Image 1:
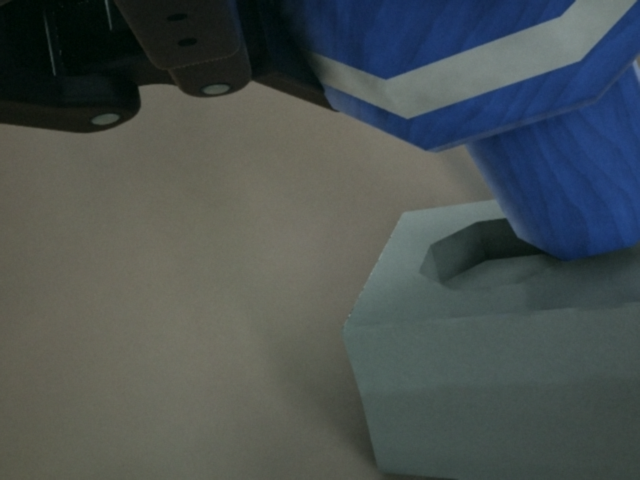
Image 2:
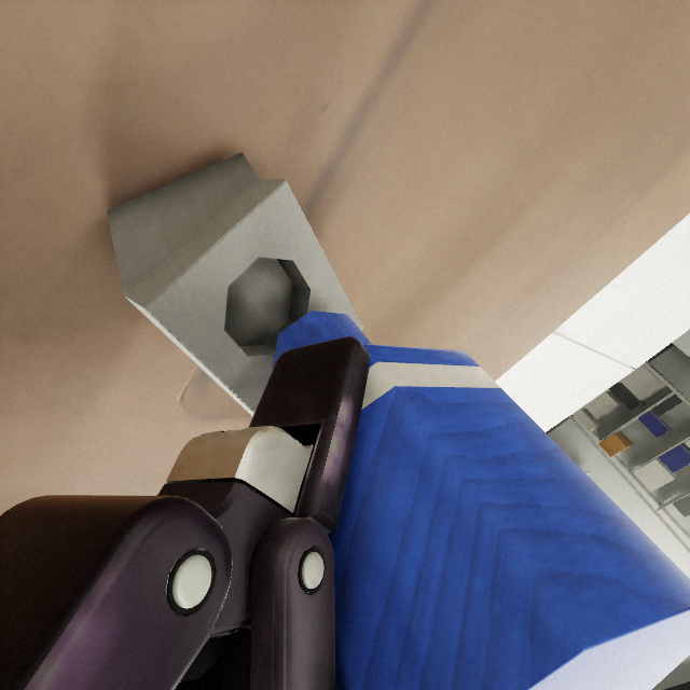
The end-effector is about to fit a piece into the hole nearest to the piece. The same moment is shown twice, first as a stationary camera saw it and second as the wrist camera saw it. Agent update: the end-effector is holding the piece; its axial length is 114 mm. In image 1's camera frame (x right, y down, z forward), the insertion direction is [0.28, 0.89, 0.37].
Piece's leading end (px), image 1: (591, 194)
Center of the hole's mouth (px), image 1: (496, 250)
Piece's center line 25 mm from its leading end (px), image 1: (555, 115)
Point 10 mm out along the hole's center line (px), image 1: (487, 211)
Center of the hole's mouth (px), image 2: (270, 308)
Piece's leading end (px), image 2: (319, 353)
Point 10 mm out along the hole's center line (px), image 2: (287, 315)
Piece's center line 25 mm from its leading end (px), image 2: (340, 390)
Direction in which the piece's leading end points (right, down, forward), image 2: [-0.33, -0.48, 0.81]
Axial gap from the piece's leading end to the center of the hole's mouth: 9.9 mm
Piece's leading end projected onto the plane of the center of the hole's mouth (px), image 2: (302, 345)
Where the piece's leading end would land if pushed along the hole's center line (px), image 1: (599, 234)
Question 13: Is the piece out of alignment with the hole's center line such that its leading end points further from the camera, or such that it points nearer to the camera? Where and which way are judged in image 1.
Further
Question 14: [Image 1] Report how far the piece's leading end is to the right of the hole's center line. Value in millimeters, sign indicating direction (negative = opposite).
22.9
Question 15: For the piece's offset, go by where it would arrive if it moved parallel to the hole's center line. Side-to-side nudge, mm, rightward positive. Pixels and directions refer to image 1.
-22.9 mm
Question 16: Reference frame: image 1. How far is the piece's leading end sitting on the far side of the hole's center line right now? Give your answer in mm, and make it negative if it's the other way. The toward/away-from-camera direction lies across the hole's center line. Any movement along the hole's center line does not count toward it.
-2.2
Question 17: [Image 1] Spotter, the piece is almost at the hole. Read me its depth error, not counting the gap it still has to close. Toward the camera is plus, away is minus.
+2.2 mm
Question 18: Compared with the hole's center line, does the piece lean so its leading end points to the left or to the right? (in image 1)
Right
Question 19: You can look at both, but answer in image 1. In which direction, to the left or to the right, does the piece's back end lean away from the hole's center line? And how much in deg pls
11° left
